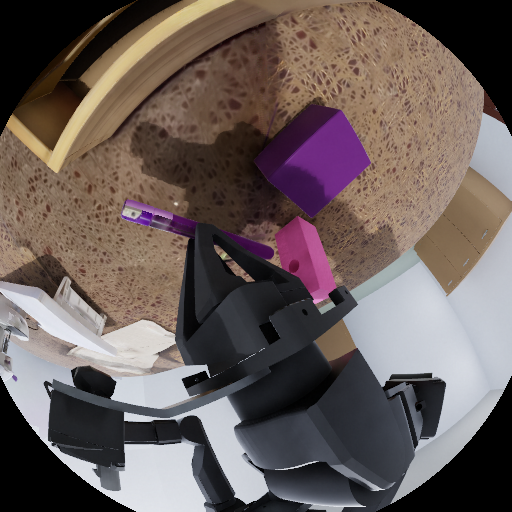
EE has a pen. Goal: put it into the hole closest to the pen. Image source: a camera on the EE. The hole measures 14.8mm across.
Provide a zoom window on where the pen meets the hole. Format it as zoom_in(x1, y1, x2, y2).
zoom_in(230, 210, 330, 310)
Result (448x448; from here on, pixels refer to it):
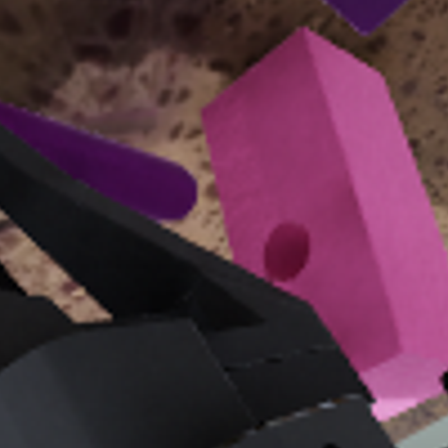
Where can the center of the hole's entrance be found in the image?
(286,251)
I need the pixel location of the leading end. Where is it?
(180,195)
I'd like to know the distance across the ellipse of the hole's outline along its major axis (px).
63 px
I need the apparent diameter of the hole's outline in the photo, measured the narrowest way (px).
45 px
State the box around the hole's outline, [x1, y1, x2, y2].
[263, 220, 310, 282]
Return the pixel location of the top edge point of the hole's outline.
(296,221)
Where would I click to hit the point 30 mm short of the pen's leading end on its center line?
(68,160)
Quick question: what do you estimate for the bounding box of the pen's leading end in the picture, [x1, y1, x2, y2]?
[161, 169, 199, 222]
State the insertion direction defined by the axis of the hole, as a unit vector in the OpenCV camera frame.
[0.78, 0.26, 0.57]
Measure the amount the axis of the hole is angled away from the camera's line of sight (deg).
44°
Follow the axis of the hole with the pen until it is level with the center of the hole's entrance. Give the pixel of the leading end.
(275,230)
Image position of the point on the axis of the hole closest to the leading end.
(189,217)
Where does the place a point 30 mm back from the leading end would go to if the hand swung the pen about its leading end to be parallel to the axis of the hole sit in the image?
(66,154)
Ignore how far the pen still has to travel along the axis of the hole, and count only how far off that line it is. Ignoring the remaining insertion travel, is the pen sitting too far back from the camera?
Yes.
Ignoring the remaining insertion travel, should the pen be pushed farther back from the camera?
No.
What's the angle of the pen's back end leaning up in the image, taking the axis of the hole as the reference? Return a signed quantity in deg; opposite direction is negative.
-2
